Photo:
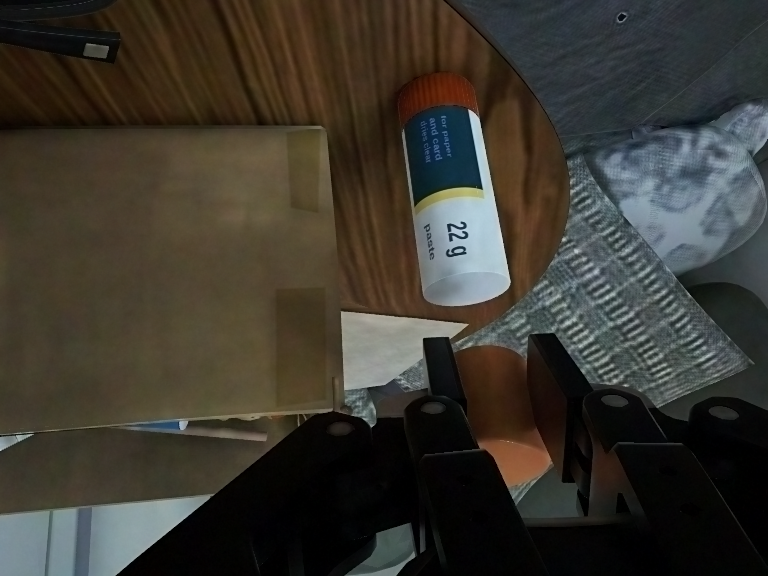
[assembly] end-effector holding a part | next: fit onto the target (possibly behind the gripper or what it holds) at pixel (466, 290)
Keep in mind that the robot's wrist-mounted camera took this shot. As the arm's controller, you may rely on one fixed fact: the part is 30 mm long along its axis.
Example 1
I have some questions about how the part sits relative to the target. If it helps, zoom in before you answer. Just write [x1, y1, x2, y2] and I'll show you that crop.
[290, 230, 590, 530]
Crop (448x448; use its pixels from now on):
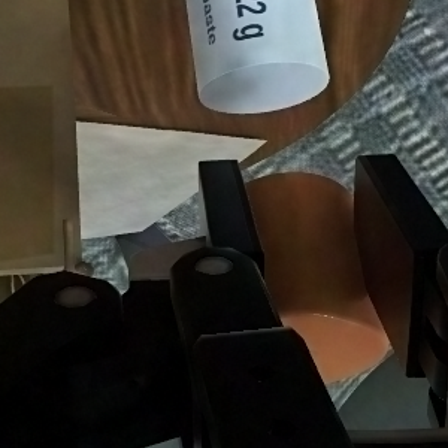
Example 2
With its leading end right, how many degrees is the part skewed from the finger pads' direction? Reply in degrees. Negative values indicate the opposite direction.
-0.3
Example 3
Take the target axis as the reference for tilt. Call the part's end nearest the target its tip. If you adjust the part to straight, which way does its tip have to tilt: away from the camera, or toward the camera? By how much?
Toward the camera, 22.5 degrees
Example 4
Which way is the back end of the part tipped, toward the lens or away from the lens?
Toward the lens
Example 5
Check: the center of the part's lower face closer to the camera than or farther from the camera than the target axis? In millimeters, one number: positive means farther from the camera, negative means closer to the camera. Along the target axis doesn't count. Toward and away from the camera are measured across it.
0.4
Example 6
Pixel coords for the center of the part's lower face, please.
(283,216)
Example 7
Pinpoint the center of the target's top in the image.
(263,89)
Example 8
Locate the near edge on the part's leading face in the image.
(276,172)
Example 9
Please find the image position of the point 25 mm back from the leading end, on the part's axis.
(303,330)
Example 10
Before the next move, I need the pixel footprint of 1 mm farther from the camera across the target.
1.8
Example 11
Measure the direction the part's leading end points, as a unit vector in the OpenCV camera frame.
[-0.03, -0.71, 0.71]
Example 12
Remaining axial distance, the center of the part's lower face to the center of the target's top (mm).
26.7 mm
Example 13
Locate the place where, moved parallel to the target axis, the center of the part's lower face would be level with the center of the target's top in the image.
(263,90)
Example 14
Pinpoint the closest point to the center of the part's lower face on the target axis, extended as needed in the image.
(283,216)
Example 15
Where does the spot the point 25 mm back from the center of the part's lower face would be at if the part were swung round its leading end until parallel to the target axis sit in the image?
(304,348)
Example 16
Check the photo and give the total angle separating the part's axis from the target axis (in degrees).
22.5 degrees
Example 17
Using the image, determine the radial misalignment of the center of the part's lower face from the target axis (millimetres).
0.4 mm
